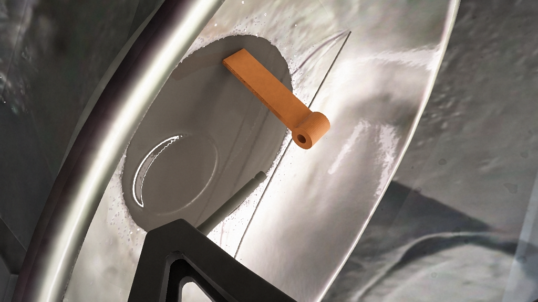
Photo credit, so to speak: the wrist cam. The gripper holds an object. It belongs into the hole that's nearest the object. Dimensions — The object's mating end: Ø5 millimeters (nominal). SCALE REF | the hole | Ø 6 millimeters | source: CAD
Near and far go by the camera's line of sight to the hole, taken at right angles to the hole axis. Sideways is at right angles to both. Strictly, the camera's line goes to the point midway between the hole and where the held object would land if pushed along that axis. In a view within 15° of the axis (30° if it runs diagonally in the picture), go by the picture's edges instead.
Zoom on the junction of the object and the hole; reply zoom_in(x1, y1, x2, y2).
zoom_in(180, 80, 320, 220)
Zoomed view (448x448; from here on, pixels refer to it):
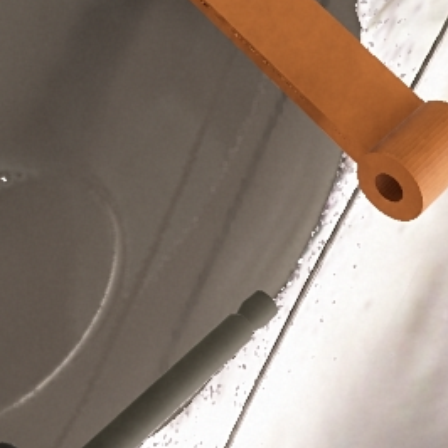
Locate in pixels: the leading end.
[266, 303]
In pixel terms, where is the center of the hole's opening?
[388, 187]
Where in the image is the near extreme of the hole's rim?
[396, 180]
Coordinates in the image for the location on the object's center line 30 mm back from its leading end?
[119, 438]
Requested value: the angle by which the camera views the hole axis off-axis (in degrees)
53.0°
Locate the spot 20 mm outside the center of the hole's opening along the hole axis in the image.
[316, 254]
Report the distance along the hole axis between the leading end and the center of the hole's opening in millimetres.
35.0 mm
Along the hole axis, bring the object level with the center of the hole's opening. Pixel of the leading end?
[401, 177]
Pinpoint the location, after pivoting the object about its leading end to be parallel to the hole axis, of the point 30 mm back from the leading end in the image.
[118, 439]
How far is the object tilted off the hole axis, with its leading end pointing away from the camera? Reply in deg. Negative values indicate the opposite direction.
0.7
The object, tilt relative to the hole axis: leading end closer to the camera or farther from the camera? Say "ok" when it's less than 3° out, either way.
ok
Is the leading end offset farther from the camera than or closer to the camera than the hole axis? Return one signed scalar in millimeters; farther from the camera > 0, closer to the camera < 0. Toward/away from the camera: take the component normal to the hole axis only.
-4.6
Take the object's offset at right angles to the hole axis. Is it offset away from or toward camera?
Toward
